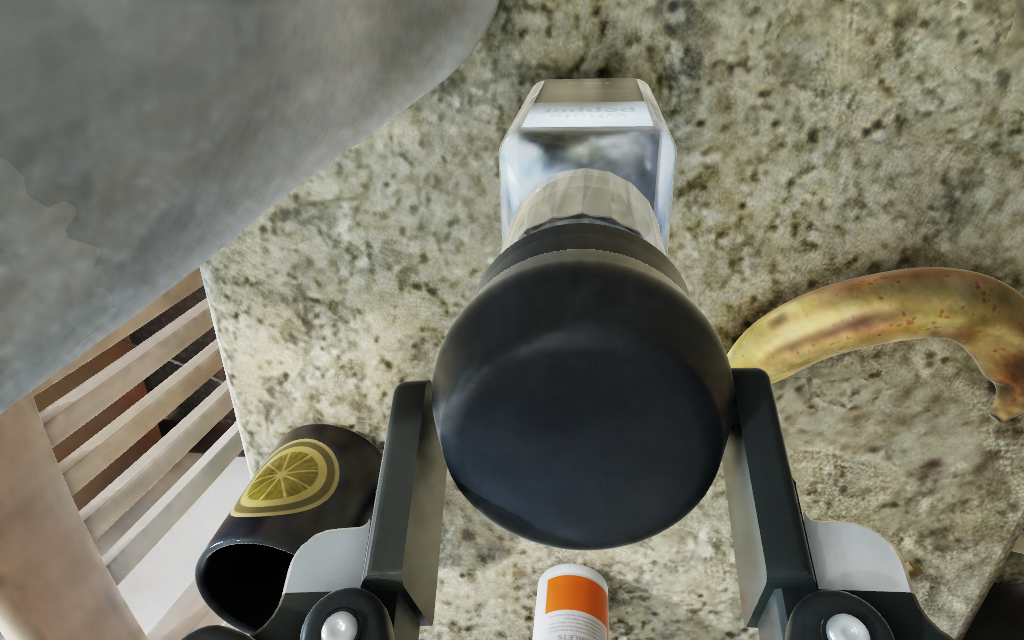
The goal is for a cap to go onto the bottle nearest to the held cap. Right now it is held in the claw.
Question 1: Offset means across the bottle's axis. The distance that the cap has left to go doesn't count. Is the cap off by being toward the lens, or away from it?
Toward the lens, 2.9 mm.
